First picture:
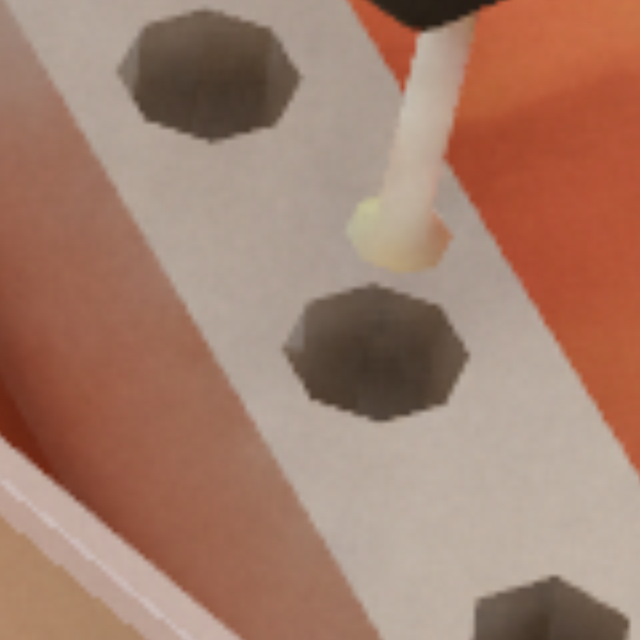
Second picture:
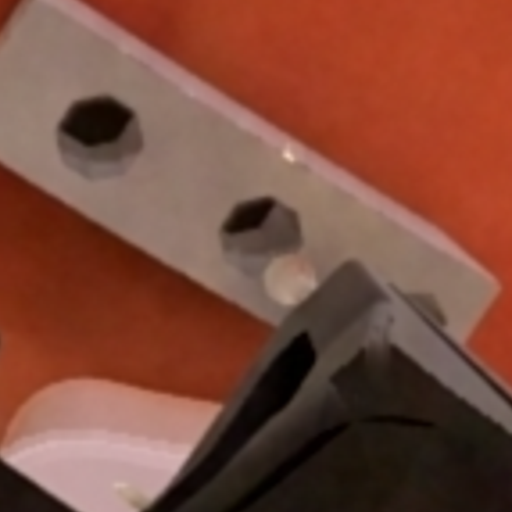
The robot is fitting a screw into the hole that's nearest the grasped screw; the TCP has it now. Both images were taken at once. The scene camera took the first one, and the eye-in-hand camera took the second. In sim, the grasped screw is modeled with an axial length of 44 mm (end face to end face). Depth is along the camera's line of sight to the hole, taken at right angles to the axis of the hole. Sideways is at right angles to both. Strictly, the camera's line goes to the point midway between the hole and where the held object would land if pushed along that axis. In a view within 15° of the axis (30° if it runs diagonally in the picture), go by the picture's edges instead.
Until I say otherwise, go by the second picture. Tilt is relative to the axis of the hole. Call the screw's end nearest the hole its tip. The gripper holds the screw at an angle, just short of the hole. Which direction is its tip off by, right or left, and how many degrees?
Left, 5 degrees
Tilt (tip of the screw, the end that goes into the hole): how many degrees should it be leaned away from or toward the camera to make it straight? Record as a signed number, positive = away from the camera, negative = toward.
-6°
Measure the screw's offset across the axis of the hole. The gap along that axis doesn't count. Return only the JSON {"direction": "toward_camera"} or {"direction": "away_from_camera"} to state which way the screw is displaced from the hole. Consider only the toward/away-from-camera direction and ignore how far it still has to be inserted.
{"direction": "away_from_camera"}
